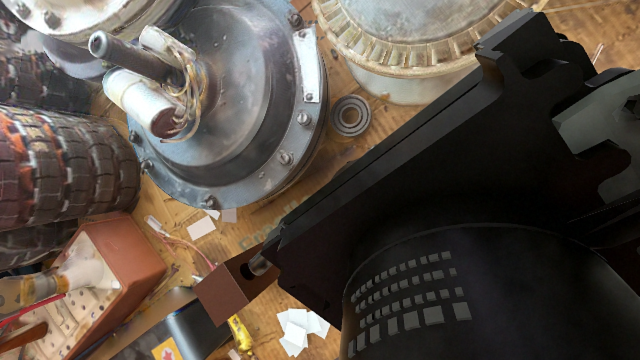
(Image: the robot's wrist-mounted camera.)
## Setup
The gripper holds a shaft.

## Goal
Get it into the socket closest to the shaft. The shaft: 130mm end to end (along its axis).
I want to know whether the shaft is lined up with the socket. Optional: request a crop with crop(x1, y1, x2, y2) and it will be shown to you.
crop(190, 220, 290, 320)
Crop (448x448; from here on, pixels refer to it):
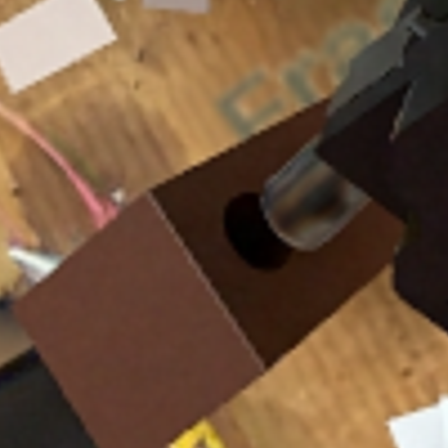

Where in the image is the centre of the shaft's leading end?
[288, 219]

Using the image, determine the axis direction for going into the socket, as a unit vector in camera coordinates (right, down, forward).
[-0.73, 0.62, 0.27]

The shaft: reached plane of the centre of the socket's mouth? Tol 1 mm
no

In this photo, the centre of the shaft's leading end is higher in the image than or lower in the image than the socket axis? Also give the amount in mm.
lower, 2 mm

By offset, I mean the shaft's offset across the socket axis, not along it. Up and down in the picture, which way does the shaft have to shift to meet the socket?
Up

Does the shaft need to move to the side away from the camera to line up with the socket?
Yes

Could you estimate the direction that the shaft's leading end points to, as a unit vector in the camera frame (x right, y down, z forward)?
[-0.69, 0.67, 0.26]

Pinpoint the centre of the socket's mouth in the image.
[258, 231]

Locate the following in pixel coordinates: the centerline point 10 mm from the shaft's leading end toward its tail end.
[325, 184]
